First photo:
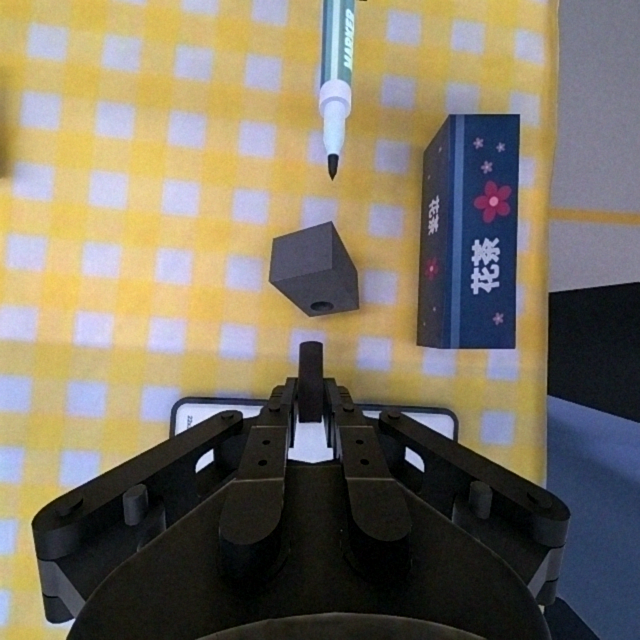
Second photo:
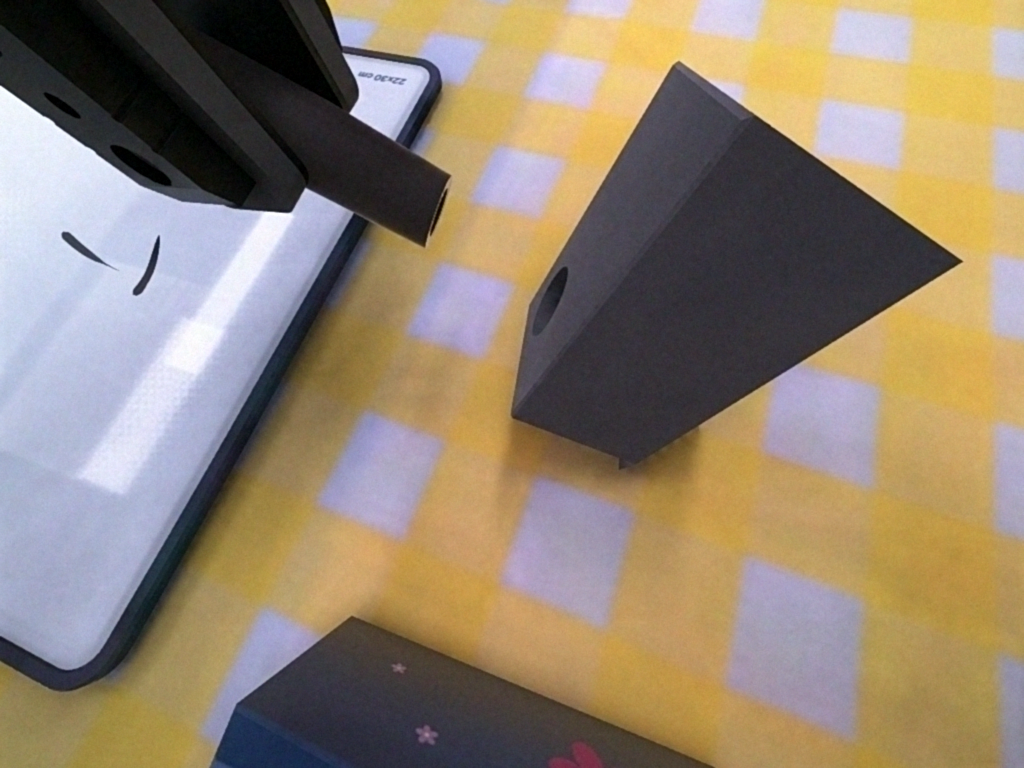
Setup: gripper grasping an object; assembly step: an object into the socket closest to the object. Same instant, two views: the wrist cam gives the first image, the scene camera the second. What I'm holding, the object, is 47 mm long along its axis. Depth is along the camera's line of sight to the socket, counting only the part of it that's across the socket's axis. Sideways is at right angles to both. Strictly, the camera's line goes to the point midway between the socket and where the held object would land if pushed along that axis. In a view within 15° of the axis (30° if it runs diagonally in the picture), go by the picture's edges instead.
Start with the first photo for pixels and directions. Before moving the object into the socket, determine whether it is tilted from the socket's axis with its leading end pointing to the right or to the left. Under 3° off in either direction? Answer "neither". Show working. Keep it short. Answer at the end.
Leading end at (311, 344)
30 mm back along its center line: (310, 391)
If it were straight, that would be at (309, 392)
The difference has a component of 1.0 px to the right
At about 1.69 px/mm, that's 1.0 / 1.69 = 0.6 mm
Its tail end leans asin(0.6 / 30) = 1° that way, so its leading end points to the left
Final answer: neither
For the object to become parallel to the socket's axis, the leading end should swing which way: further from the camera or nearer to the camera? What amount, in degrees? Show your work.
If it were straight, the object would be seen about 73° from end-on
It's seen about 68° from end-on
Its tail end leans 73 - 68 = 5° nearer to the camera, so its leading end points further from the camera
Final answer: 5° nearer
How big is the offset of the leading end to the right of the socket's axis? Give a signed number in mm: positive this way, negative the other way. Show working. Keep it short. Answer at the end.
Leading end at (311, 344), socket at (322, 306)
Gap along the axis ≈ 27.9 mm
Pushed straight in, it lands at (312, 305)
Its miss has a component of 10.0 px to the left
Scale that way ≈ 1.45 px/mm
Offset = 10.0 / 1.45 = 6.9 mm
Final answer: -6.9
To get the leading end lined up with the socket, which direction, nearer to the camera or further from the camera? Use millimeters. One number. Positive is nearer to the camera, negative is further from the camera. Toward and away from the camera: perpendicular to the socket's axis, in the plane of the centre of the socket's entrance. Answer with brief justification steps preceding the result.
The first photo: leading end at (311, 344), socket at (322, 306)
The second photo: leading end at (440, 213), socket at (549, 301)
Let g be the gap along the axis, d the offset away from the first photo's camera, and s the offset to the right in the first photo
s ≈ -6.9 mm
In the first photo it looks 24.4 mm out along the axis: 0.9 g + 0.43 d + 0.01 s = 24.4
In the second photo it looks -6.7 mm across the axis (down is positive): 0.55 d + 0.83 s = -6.7
Solving: g = 28.0 mm, d = -1.8 mm
Final answer: -1.8
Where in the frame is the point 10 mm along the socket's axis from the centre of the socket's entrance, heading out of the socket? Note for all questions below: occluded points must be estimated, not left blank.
(321, 319)
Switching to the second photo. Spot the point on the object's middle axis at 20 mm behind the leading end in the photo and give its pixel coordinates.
(339, 158)
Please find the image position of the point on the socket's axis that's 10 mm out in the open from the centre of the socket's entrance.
(508, 282)
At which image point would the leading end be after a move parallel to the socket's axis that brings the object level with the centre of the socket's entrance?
(560, 272)
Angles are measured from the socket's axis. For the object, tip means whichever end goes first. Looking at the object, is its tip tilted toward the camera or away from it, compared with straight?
away
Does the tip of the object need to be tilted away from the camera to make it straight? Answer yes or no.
no
